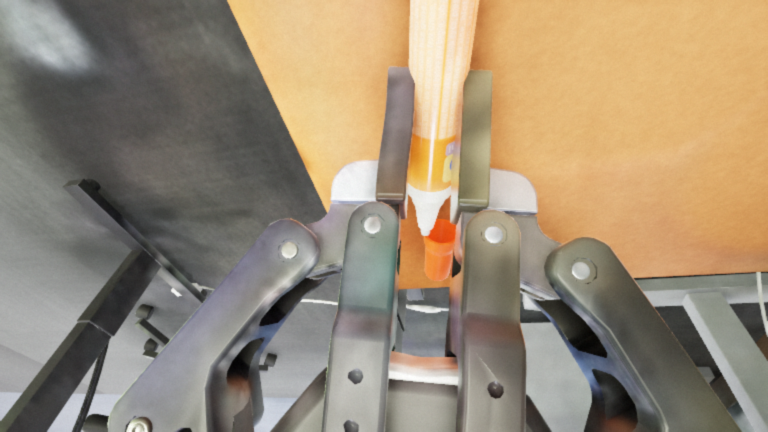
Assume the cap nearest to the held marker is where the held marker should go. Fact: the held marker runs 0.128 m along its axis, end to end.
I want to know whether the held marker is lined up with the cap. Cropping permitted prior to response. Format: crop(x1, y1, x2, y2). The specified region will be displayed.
crop(360, 170, 490, 300)
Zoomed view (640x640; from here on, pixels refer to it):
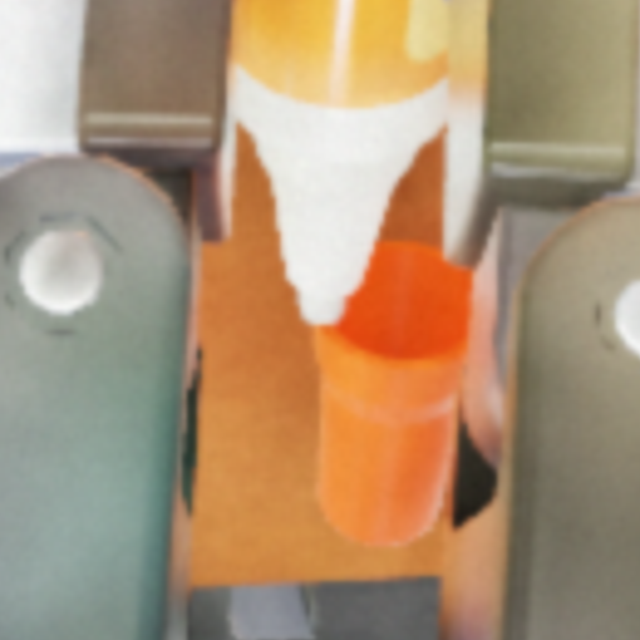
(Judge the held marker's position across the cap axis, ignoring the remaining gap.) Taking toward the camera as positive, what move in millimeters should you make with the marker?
-6 mm
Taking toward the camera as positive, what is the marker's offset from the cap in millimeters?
6 mm
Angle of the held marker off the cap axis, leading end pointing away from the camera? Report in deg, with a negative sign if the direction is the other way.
1
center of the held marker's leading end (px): [321, 314]
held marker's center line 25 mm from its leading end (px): [340, 76]
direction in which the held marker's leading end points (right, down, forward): [0.03, 0.70, 0.71]
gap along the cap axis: 4 mm
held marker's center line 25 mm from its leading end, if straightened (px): [337, 73]
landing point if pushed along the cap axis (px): [319, 348]
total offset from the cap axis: 9 mm
